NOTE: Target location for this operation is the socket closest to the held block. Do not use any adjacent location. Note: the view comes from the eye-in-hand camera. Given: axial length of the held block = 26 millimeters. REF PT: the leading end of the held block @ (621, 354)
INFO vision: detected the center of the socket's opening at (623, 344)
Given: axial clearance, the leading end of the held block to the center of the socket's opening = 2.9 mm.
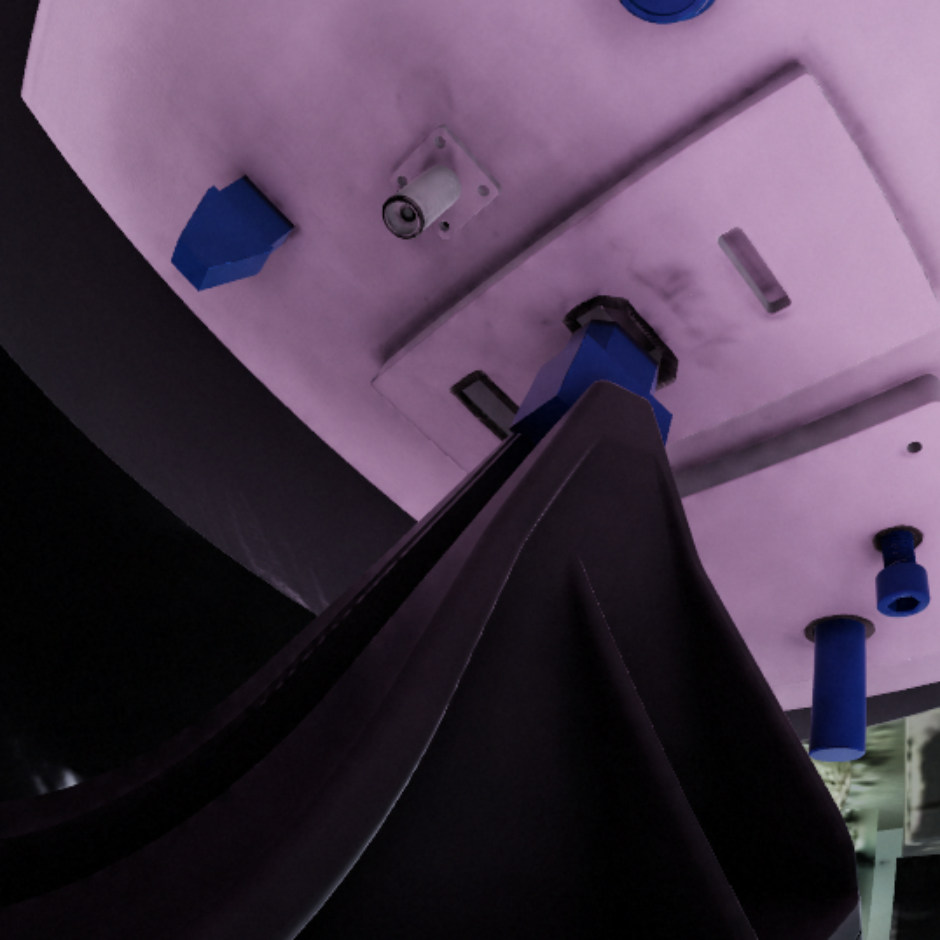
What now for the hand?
It's lined up and straight, so push it straight in.
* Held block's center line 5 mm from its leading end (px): (614, 370)
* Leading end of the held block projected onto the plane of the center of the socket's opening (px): (624, 345)
